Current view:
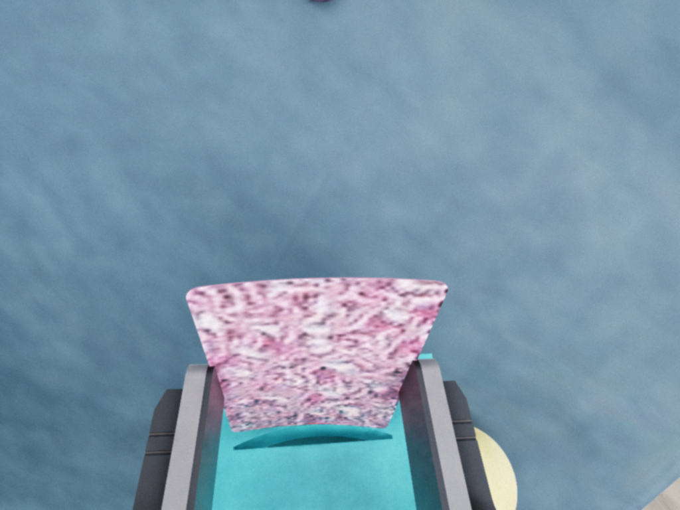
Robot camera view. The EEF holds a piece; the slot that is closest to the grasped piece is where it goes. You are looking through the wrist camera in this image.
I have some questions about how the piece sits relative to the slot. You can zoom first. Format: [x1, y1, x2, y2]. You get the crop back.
[180, 230, 450, 500]
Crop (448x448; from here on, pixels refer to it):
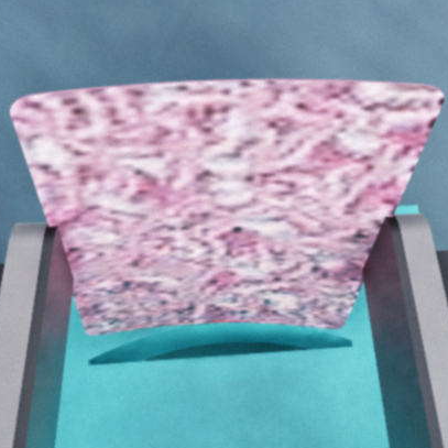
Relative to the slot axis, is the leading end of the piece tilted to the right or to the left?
Left
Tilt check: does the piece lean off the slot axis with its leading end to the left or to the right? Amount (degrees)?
6° left
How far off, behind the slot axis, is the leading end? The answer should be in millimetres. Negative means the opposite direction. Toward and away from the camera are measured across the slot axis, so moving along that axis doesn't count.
0
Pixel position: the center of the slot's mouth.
(220, 339)
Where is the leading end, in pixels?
(216, 327)
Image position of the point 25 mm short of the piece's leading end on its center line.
(220, 281)
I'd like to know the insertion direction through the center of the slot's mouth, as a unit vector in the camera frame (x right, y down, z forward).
[0.03, 0.66, 0.75]
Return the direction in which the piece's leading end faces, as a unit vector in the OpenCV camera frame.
[-0.08, 0.67, 0.74]
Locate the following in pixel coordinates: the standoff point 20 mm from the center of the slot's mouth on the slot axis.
(212, 307)
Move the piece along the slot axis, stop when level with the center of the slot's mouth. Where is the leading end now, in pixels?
(220, 341)
